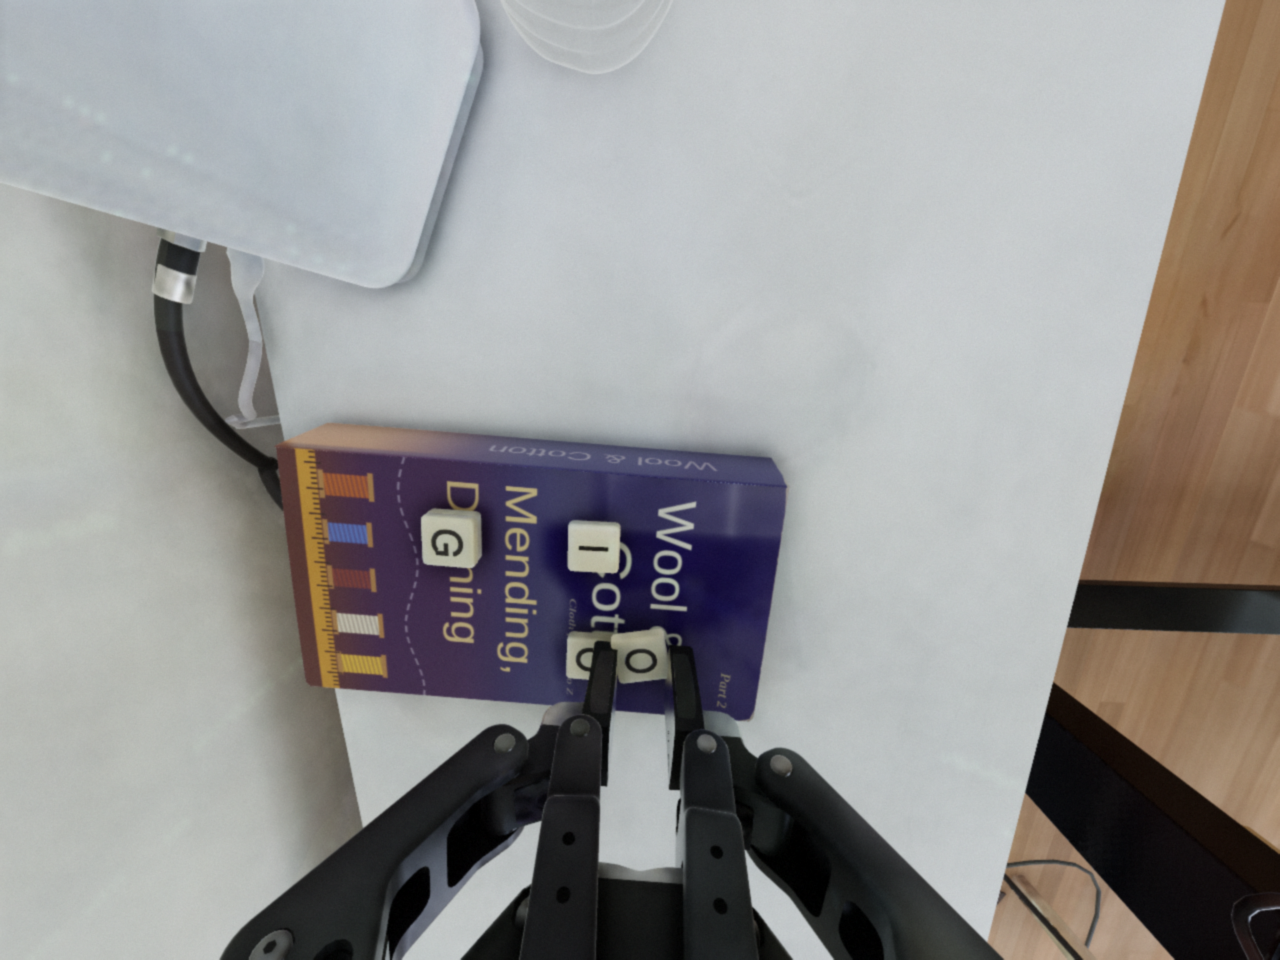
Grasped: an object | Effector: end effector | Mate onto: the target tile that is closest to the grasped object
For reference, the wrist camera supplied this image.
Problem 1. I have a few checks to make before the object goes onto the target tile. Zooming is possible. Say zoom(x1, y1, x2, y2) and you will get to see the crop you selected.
zoom(440, 520, 720, 800)
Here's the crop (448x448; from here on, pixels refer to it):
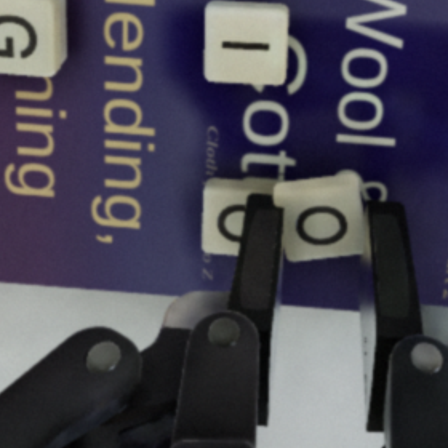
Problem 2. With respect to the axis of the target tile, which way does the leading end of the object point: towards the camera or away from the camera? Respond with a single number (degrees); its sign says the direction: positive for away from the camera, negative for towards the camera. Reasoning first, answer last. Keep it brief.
If it were straight, the object would be seen about 35° from end-on
It's seen about 40° from end-on
Its rear end leans 40 - 35 = 5° away from the camera, so its leading end points towards the camera
Final answer: -5
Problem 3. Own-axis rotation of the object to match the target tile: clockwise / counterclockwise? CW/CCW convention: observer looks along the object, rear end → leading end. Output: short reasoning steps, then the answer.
Across its leading end, its midline runs from [280, 217] to [362, 207]
Matched to the target tile, that would run from [279, 209] to [363, 215]
So it's rolled about 14° counterclockwise
Final answer: clockwise
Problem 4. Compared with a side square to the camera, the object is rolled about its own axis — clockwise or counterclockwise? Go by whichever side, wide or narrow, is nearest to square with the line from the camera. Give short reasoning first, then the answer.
Across its leading end, its midline runs from [280, 217] to [362, 207]
Square to the camera, that would run from [279, 210] to [363, 213]
So it's rolled about 11° counterclockwise
Final answer: counterclockwise
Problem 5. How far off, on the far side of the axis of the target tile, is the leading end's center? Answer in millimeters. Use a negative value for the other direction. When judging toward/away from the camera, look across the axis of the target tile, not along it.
-12.9
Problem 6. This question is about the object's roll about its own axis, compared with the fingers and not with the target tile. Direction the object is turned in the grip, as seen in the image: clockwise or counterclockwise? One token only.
counterclockwise
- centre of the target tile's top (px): [240, 224]
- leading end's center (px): [321, 212]
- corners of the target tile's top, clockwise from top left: [202, 186], [281, 192], [277, 260], [200, 254]
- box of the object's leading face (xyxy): [272, 172, 368, 250]
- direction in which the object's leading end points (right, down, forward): [0.02, -0.31, 0.95]
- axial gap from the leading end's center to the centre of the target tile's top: 9.6 mm
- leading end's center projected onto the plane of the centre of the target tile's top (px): [322, 187]
